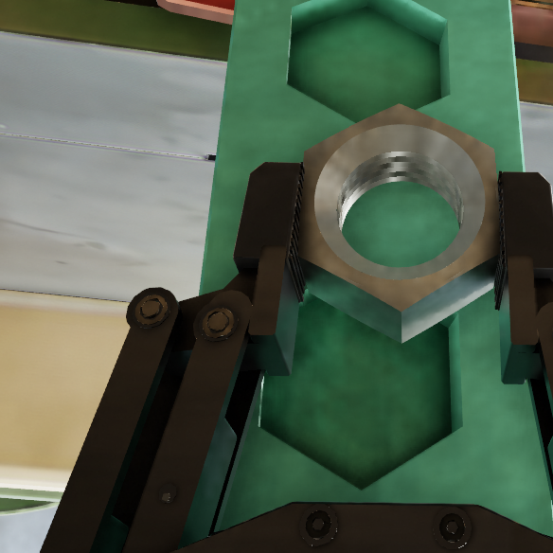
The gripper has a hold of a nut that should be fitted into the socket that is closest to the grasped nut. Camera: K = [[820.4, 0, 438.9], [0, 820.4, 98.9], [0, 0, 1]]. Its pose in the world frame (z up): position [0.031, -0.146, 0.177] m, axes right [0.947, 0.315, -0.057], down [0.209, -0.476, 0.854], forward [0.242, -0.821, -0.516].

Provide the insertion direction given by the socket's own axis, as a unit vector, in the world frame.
[0.15, -0.99, 0.00]

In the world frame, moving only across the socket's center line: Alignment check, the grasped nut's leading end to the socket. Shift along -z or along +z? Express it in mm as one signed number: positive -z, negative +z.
-19.1

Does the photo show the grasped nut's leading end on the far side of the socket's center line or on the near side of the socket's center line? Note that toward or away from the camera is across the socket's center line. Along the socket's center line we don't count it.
far side

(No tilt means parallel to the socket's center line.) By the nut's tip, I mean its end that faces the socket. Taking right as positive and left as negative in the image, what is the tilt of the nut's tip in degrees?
8°

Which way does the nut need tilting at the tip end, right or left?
Left

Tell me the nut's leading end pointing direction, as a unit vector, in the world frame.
[0.28, -0.96, 0.02]
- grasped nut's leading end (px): [400, 241]
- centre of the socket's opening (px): [363, 366]
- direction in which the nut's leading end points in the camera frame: [-0.03, 0.53, 0.84]

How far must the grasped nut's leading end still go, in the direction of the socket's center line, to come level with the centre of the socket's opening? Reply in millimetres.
Can't tell exactly when looking along the axis: probably 15 to 33 mm. A side view would settle it.
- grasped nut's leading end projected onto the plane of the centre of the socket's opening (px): [389, 272]
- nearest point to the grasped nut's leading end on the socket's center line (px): [373, 343]
